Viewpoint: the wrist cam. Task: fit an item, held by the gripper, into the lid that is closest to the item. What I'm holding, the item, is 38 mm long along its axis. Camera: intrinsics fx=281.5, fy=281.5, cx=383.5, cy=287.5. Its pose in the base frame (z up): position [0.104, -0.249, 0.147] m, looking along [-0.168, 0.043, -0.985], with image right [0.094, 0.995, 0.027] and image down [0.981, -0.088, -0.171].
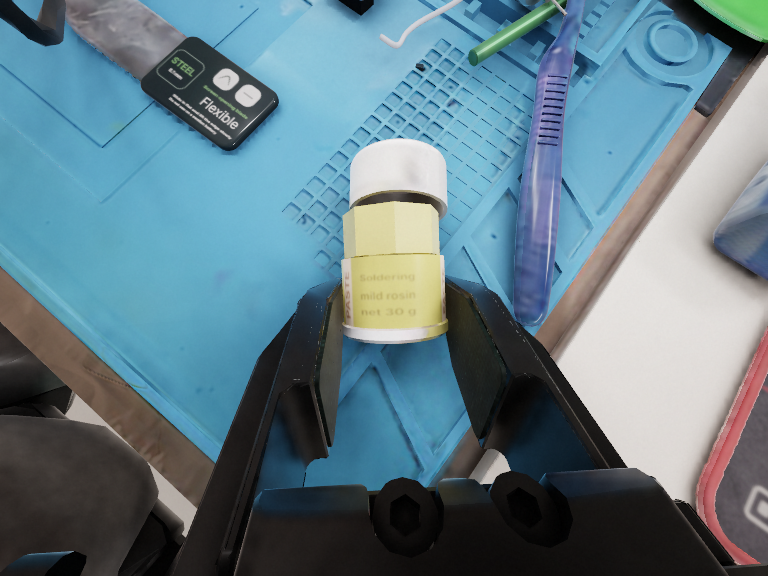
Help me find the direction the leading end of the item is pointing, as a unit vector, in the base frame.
[-0.98, 0.05, 0.21]
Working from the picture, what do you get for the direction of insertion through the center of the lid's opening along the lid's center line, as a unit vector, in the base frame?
[-0.99, 0.10, 0.02]
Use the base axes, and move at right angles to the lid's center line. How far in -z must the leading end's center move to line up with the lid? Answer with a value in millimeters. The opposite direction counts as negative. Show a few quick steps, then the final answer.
Move right ≈ 2.5 mm, along [0.10, 0.99, 0.06]
Move away from the camera ≈ 9.8 mm, along [-0.02, 0.07, -1.00]
z: 2.5 × 0.06 + 9.8 × -1.0 = -9.6 mm
=> +9.6
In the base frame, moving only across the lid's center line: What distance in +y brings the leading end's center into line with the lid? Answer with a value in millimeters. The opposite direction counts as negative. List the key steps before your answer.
Move right ≈ 2.5 mm, along [0.10, 0.99, 0.06]
Move away from the camera ≈ 9.8 mm, along [-0.02, 0.07, -1.00]
y: 2.5 × 0.99 + 9.8 × 0.07 = 3.2 mm
=> +3.2
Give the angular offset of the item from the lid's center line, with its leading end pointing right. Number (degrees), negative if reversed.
-2
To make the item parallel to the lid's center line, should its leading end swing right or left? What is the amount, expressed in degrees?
2° right
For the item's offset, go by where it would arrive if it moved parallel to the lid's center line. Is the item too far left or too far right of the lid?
left
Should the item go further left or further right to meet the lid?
right
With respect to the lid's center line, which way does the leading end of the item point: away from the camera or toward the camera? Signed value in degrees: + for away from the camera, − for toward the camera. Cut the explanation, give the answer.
-11
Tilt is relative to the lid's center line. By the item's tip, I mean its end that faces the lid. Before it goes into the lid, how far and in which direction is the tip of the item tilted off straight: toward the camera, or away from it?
11° toward the camera
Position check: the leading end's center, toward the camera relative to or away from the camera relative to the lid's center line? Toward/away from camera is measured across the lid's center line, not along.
toward
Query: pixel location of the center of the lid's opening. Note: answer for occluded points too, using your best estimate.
(397, 213)
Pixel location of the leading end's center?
(390, 214)
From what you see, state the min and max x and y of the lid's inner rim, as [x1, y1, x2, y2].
[353, 191, 443, 229]
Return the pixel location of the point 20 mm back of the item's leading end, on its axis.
(393, 276)
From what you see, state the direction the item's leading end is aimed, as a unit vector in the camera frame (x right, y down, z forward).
[-0.04, -1.00, -0.04]
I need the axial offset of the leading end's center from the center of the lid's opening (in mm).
4.4
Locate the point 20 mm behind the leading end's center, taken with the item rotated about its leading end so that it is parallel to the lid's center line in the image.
(390, 275)
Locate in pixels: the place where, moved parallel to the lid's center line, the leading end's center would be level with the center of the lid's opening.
(390, 201)
